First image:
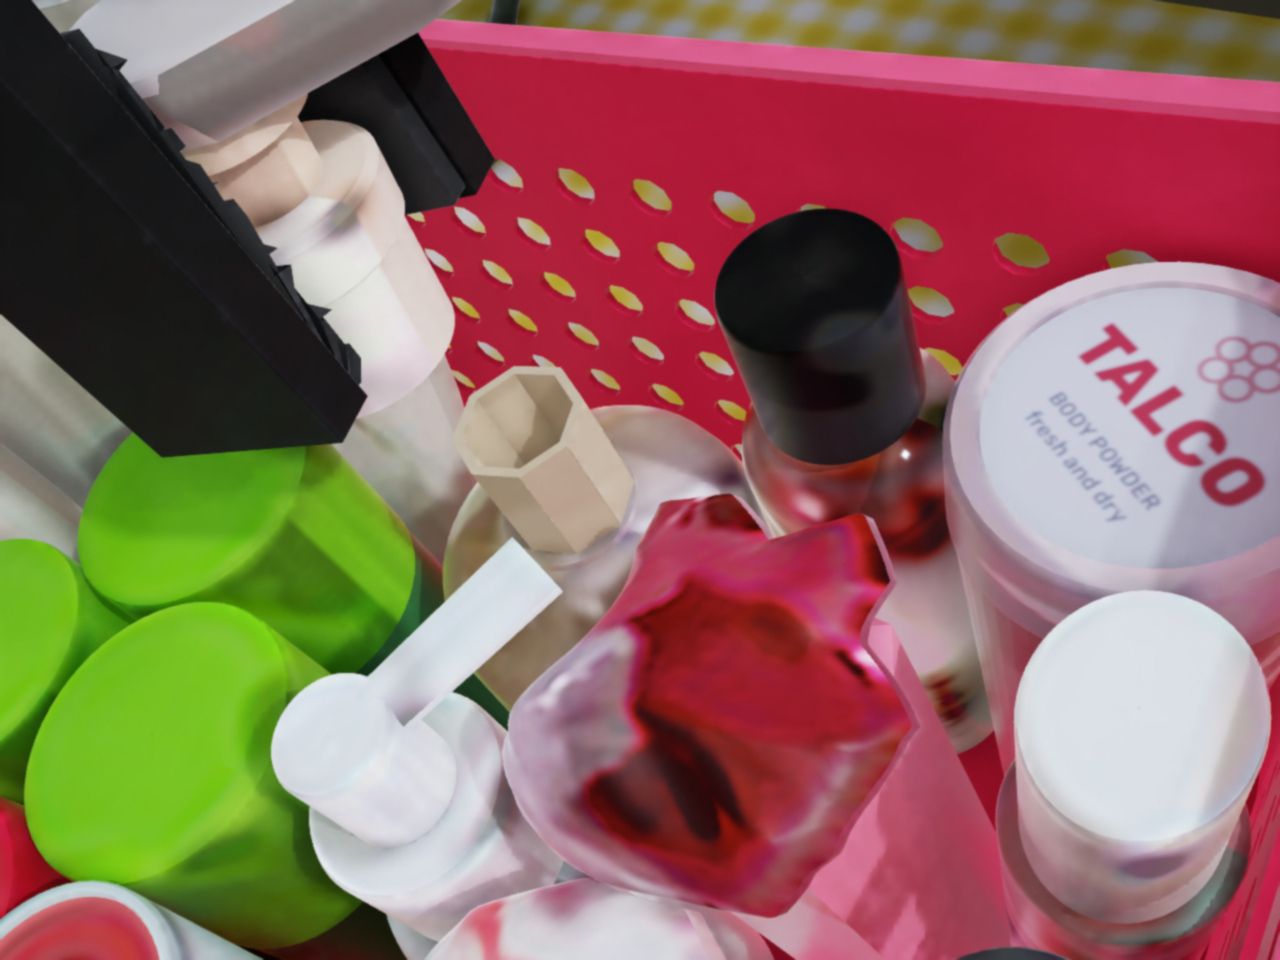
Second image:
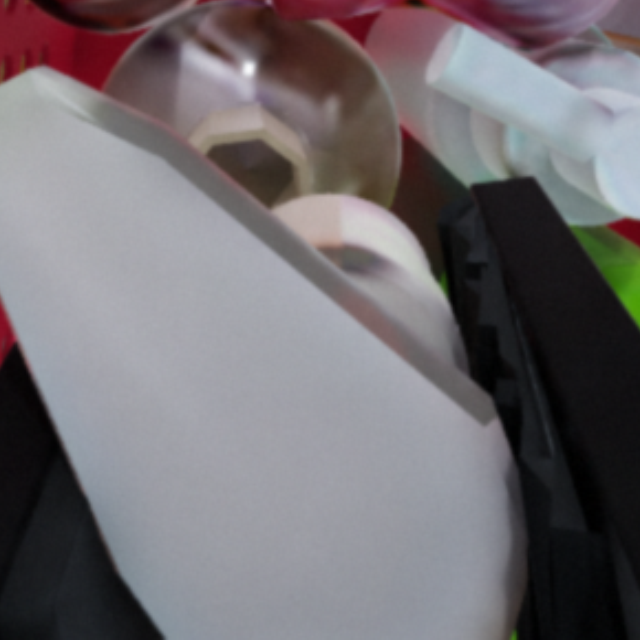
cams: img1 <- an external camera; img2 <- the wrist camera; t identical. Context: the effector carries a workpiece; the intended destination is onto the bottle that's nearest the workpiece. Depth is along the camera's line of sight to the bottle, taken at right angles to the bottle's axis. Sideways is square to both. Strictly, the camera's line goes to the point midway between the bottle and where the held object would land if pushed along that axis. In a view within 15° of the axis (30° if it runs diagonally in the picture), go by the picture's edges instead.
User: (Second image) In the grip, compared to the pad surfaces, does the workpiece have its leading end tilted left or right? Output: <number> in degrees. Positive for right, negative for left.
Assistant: -1
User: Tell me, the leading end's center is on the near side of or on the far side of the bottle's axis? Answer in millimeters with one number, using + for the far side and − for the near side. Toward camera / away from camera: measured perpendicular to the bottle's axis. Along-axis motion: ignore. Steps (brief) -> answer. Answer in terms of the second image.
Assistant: The second image: leading end at [328, 296], bottle at [243, 196]
The first image: leading end at [366, 348], bottle at [517, 419]
Let g be the gap along the axis, d the offset away from the second image's camera, and s the offset to the right in the second image
s ≈ 8.0 mm
In the second image it looks 11.7 mm out along the axis: 0.24 g + 0.96 d - 0.12 s = 11.7
In the first image it looks 17.8 mm out along the axis: 0.69 g + 0.5 d - 0.52 s = 17.8
Solving: g = 27.2 mm, d = 6.4 mm
So: 6.4
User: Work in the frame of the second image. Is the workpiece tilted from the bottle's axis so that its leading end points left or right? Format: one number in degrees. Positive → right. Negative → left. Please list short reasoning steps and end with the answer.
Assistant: Leading end at [328, 296]
30 mm back along its center line: [334, 435]
If it were straight, that would be at [366, 428]
The difference has a component of 32.6 px left
At about 12.57 px/mm, that's 32.6 / 12.57 = 2.6 mm
Its rear end leans asin(2.6 / 30) = 5° that way, so its leading end points right
So: 5
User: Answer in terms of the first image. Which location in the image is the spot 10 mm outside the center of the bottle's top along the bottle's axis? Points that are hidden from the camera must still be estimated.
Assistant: [487, 377]
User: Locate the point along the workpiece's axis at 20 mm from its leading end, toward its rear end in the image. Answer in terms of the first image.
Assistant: [283, 227]
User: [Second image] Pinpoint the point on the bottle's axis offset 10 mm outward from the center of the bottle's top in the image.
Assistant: [244, 216]
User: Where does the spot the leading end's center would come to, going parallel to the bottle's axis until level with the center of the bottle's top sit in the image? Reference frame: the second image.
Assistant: [308, 229]
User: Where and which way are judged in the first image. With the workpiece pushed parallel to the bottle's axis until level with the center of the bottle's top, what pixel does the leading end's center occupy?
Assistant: [463, 467]
